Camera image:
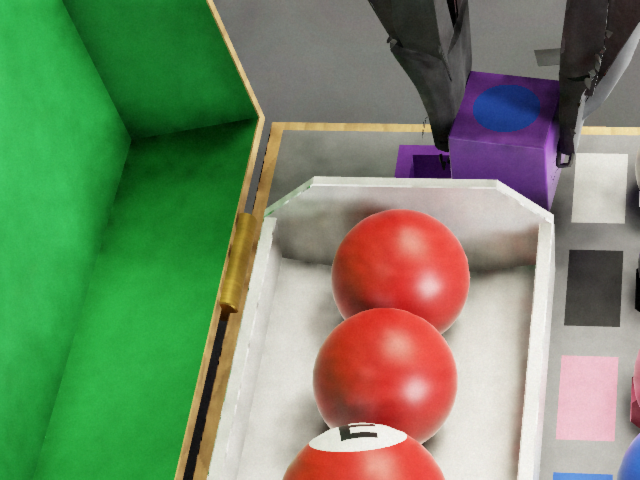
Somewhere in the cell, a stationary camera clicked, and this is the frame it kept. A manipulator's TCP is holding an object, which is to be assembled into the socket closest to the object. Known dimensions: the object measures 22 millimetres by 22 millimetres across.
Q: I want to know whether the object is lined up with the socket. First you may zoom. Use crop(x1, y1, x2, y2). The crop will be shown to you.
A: crop(290, 0, 640, 350)
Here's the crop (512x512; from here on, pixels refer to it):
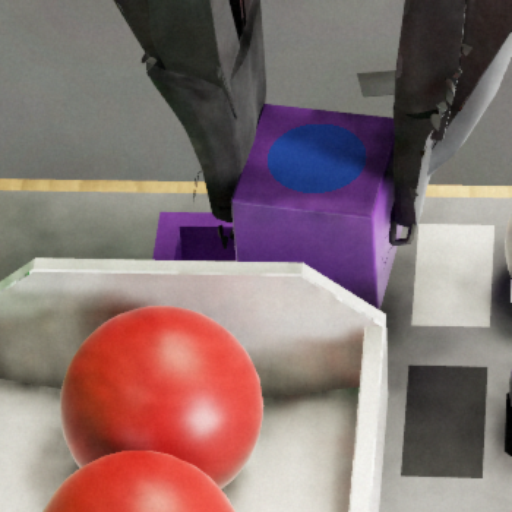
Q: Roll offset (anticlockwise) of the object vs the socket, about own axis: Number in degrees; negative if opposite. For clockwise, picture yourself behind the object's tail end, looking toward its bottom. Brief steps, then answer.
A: Across its bottom, its midline runs from [254, 250] to [392, 266]
Matched to the socket, that would run from [253, 256] to [393, 260]
So it's rolled about 7° clockwise
So: -7
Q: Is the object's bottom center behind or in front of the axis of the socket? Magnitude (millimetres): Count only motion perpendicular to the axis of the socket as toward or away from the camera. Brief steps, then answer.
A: Bottom at [323, 258], socket at [250, 278]
Gap along the axis ≈ 6.0 mm
Pushed straight in, it lands at [324, 286]
Its miss has a component of 12.0 px toward the viewer
Scale that way ≈ 4.21 px/mm
Offset = 12.0 / 4.21 = 2.9 mm
So: 2.9 mm in front
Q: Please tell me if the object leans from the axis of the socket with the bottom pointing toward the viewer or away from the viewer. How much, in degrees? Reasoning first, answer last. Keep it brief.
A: If it were straight, the object would be seen about 49° from end-on
It's seen about 44° from end-on
Its tail end leans 49 - 44 = 5° toward the viewer, so its bottom points away from the viewer
So: 5° away
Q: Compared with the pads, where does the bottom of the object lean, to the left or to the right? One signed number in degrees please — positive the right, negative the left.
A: 0
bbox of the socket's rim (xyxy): [161, 225, 336, 335]
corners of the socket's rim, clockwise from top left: [180, 225], [336, 229], [323, 335], [161, 329]
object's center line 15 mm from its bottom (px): [318, 190]
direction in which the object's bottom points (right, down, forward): [0.11, 0.67, 0.73]
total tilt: 5°
